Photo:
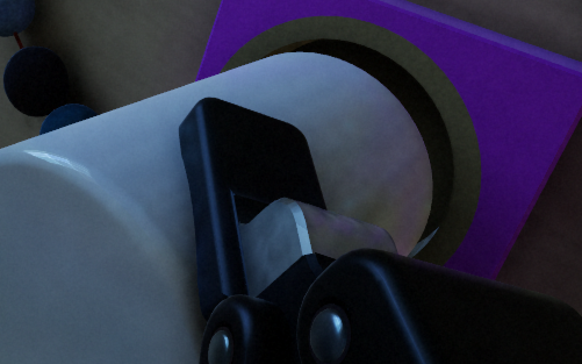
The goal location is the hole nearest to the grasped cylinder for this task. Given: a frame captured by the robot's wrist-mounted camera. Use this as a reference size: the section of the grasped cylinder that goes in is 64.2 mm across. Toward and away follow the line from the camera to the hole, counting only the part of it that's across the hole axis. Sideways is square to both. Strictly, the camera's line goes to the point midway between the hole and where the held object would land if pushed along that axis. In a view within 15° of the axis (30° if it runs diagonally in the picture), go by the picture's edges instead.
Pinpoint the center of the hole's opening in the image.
[323, 160]
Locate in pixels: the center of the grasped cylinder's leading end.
[313, 166]
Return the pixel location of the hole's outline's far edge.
[232, 210]
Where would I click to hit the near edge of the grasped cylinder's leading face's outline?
[412, 112]
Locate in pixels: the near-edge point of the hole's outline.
[433, 99]
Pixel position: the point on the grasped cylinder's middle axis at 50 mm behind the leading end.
[209, 240]
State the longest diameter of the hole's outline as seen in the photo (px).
250 px
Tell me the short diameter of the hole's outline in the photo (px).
225 px
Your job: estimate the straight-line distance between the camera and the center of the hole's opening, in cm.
19.1 cm
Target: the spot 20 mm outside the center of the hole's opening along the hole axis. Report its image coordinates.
[296, 174]
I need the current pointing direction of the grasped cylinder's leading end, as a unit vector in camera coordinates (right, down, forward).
[0.62, -0.23, 0.75]
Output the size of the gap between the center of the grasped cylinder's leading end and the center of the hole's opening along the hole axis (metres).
0.0083 m
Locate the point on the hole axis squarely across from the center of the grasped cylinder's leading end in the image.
[312, 165]
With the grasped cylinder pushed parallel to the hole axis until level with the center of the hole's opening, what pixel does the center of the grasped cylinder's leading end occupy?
[323, 160]
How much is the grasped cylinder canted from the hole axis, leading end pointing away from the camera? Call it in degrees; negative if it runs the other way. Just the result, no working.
-9
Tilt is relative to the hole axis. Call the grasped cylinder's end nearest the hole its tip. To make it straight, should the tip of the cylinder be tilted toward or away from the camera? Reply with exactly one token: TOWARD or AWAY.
AWAY
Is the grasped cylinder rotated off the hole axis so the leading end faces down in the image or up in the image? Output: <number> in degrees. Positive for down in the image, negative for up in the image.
-3
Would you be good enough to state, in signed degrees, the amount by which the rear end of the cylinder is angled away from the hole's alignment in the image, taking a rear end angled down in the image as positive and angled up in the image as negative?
+3°
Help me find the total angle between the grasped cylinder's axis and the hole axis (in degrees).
9 deg
